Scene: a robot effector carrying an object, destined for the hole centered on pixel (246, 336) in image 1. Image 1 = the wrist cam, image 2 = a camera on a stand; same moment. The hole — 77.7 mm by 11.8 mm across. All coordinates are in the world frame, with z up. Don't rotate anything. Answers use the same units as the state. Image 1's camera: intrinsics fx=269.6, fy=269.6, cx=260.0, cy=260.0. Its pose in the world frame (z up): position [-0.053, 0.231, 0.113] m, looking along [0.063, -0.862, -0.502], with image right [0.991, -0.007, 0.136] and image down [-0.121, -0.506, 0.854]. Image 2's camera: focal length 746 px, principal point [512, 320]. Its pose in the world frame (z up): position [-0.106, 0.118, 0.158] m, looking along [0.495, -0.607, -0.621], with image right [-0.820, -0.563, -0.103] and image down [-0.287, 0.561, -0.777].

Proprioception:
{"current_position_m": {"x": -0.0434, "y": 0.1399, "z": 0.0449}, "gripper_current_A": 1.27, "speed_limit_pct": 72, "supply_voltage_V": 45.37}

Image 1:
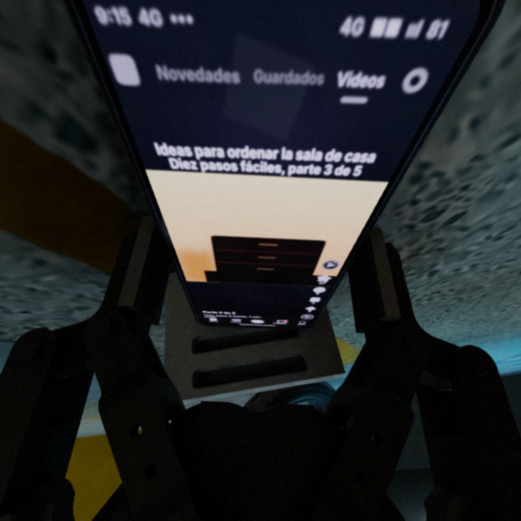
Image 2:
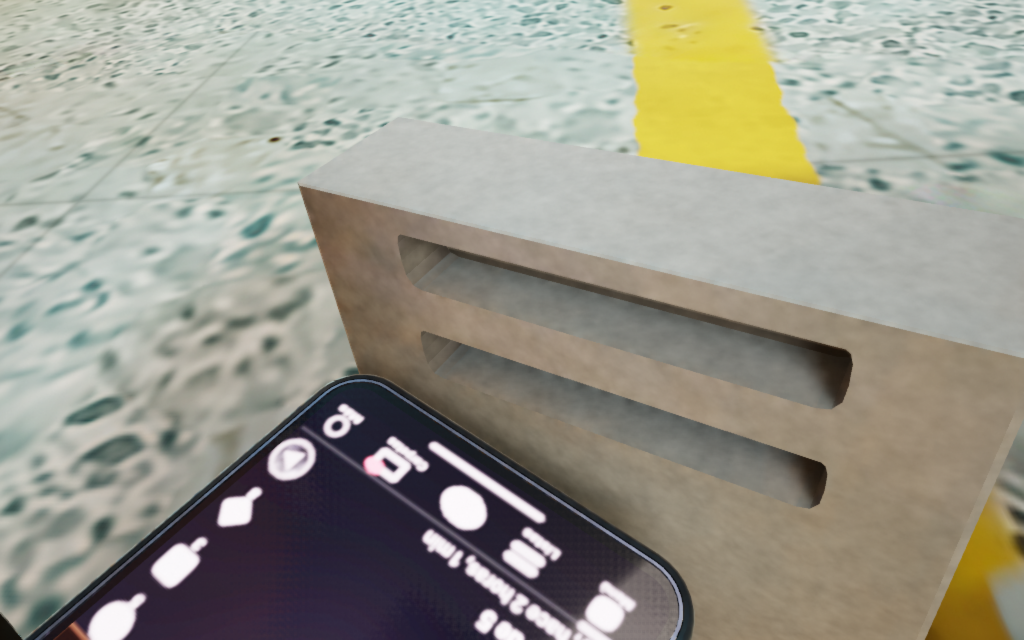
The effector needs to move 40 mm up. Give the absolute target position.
{"x": -0.0434, "y": 0.1399, "z": 0.0849}
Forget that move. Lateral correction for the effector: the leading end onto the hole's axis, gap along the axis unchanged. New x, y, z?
{"x": -0.0517, "y": 0.1395, "z": 0.0503}
